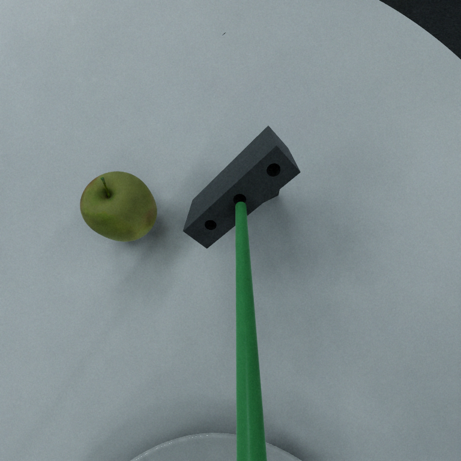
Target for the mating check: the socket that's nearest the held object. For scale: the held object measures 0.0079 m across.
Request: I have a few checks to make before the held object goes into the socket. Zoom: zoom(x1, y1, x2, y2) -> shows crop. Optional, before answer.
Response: zoom(210, 160, 310, 260)
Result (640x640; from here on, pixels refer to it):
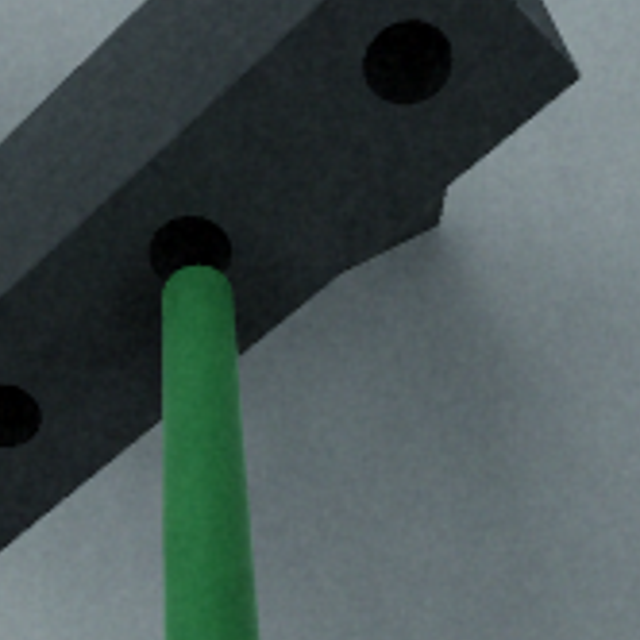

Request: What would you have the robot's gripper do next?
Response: Tilt the held object's back end 2° away from the camera, pivoting on its leading end. Move the held object 0.8 mm left and 2.7 mm toward the camera. Then push it straight in.
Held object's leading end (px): [197, 296]
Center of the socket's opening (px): [190, 253]
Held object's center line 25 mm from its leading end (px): [202, 416]
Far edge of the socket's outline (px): [190, 289]
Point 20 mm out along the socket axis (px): [191, 346]
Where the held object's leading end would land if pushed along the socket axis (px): [197, 273]
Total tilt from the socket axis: 2°
